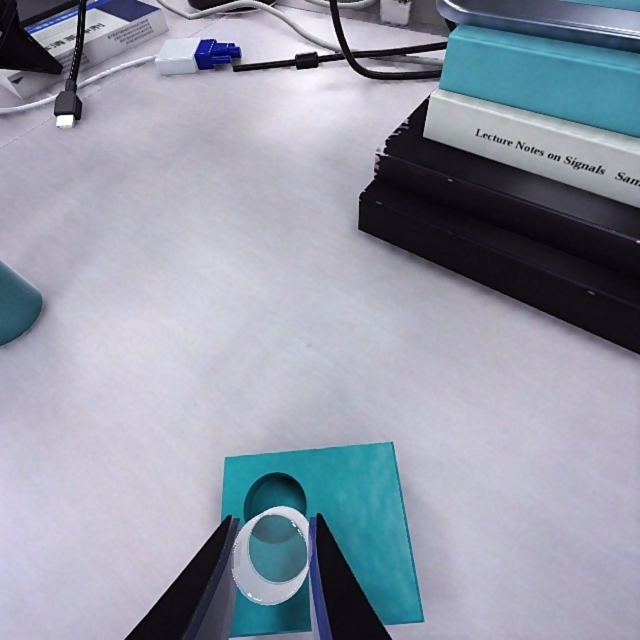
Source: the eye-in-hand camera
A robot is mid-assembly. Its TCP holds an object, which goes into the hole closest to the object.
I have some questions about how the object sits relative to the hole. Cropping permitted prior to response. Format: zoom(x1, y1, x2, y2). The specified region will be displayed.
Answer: zoom(100, 370, 370, 640)
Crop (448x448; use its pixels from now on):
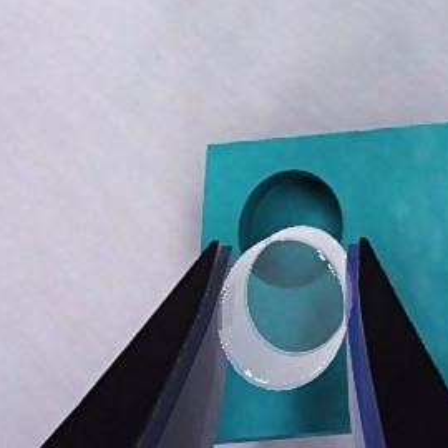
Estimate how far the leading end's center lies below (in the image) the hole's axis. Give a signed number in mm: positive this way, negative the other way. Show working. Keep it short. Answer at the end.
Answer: Leading end at [299, 288], hole at [290, 226]
Gap along the axis ≈ 8.4 mm
Pushed straight in, it lands at [306, 288]
Its miss has a component of 61.8 px down in the image
Scale that way ≈ 5.72 px/mm
Offset = 61.8 / 5.72 = 10.8 mm
=> 10.8
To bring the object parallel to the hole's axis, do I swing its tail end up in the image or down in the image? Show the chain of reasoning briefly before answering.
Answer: Leading end at [299, 288]
20 mm back along its center line: [286, 304]
If it were straight, that would be at [277, 290]
The difference has a component of 14.2 px down in the image
At about 7.67 px/mm, that's 14.2 / 7.67 = 1.9 mm
Its tail end leans asin(1.9 / 20) = 5° that way, so its leading end points up in the image
=> Up
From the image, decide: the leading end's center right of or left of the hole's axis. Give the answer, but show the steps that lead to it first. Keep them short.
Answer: Leading end at [299, 288], hole at [290, 226]
Gap along the axis ≈ 8.4 mm
Pushed straight in, it lands at [306, 288]
Its miss has a component of 19.1 px right
Scale that way ≈ 4.92 px/mm
Offset = 19.1 / 4.92 = 3.9 mm
=> Right
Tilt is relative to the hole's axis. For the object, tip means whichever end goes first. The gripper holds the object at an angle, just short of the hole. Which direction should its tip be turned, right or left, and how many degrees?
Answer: Right, 4 degrees
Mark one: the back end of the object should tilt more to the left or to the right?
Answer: left
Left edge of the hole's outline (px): [238, 226]
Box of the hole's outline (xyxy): [238, 169, 342, 288]
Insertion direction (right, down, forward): [0.07, 0.52, 0.85]
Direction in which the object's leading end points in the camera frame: [0.00, 0.44, 0.90]
